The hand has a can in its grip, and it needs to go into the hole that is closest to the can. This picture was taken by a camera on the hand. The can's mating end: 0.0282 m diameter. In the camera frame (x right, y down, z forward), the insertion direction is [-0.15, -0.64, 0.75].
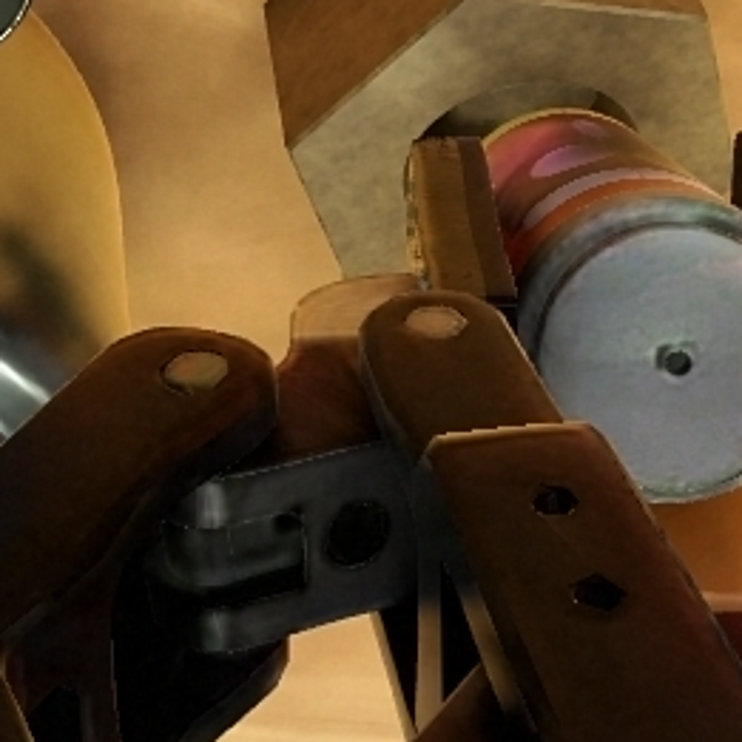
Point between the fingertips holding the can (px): (603,220)
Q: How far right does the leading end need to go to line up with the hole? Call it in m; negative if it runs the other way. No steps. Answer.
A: -0.003
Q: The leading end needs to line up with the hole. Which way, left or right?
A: Left
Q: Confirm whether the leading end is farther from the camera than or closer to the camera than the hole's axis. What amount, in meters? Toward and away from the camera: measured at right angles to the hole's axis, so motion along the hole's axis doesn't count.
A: Closer, 0.001 m
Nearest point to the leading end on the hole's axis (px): (540,227)
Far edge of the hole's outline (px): (546,244)
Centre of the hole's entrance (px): (522,169)
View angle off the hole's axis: 47°
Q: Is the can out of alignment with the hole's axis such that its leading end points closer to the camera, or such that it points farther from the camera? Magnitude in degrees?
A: Farther, 34°
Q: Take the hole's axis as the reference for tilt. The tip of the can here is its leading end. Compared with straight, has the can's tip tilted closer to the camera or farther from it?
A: Farther from the camera.
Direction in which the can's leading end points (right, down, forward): [-0.02, -0.11, 0.99]
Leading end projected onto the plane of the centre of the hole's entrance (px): (542,158)
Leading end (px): (562,216)
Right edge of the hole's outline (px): (639,132)
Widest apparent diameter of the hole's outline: 242 px
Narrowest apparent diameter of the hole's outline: 161 px
